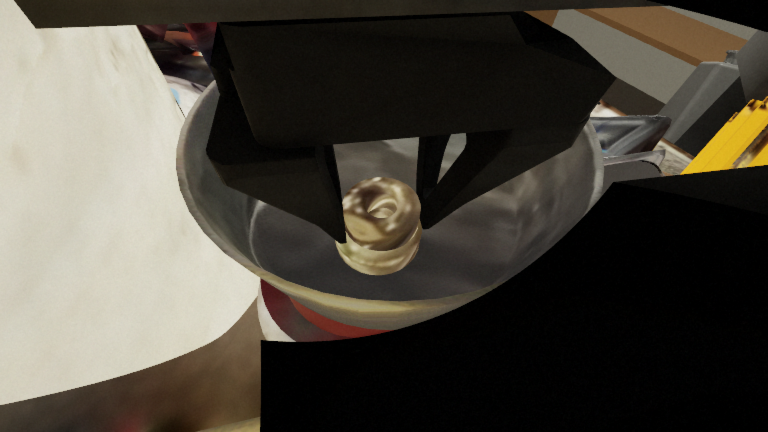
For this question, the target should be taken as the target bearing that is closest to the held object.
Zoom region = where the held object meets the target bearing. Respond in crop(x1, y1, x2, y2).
crop(310, 150, 470, 310)
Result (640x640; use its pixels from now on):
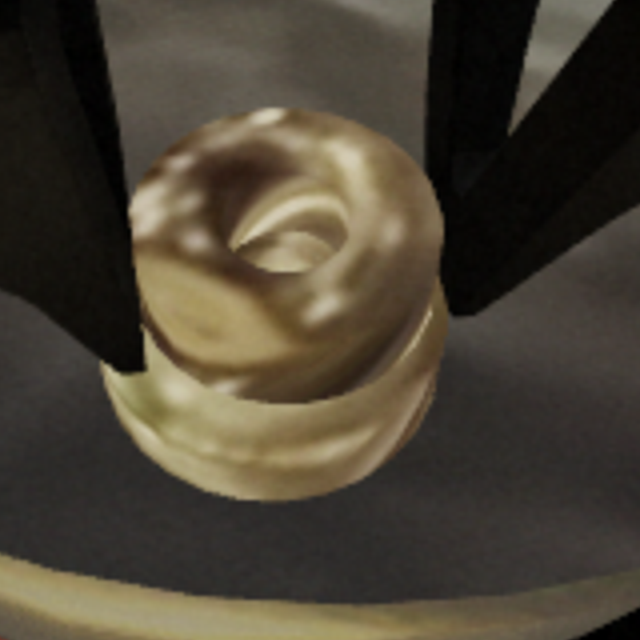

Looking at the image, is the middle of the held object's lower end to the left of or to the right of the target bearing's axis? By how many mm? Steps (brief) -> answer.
Bottom at [284, 277], target bearing at [271, 300]
Gap along the axis ≈ 0.9 mm
Pushed straight on, it lands at [284, 282]
Its miss has a component of 13.2 px to the right
Scale that way ≈ 8.81 px/mm
Offset = 13.2 / 8.81 = 1.5 mm
Final answer: right, 1.5 mm
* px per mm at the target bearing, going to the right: 8.9
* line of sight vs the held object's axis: 38 degrees
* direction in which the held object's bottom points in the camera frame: [-0.02, 0.62, 0.78]
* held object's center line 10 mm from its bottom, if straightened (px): [285, 223]
